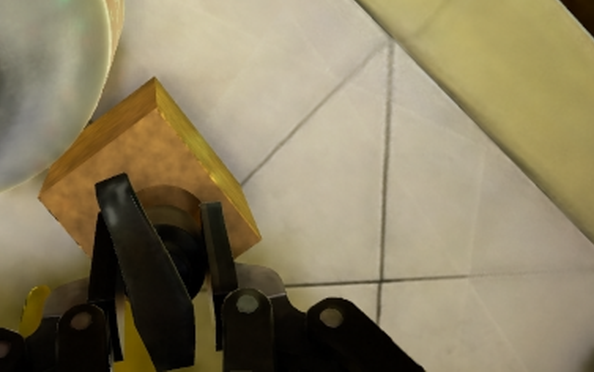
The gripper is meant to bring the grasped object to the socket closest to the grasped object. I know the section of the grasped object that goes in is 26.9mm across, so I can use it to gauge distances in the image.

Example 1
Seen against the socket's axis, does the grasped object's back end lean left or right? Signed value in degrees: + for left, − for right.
1
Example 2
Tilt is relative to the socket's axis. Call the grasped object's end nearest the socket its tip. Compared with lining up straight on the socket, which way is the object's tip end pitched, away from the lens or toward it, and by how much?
Away from the lens, 9°
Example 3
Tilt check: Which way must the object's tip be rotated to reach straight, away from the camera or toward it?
The tip must be rotated 9° toward the camera.
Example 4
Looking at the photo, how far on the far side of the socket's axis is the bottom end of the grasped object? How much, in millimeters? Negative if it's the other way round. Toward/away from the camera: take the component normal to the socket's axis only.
2.0
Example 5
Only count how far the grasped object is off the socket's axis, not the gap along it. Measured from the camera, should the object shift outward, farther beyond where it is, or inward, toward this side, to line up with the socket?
Inward
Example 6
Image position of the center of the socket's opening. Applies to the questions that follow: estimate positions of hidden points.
[162, 230]
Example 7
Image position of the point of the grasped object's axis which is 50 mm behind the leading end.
[164, 314]
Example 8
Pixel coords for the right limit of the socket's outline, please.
[210, 227]
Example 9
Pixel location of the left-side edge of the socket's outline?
[113, 234]
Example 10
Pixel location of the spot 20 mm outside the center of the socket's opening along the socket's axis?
[164, 261]
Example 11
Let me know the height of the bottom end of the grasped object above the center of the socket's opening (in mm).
5.9 mm
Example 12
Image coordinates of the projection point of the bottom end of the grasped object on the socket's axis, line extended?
[162, 239]
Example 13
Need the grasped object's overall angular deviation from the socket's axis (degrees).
9°
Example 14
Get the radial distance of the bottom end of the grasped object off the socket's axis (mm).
2.0 mm
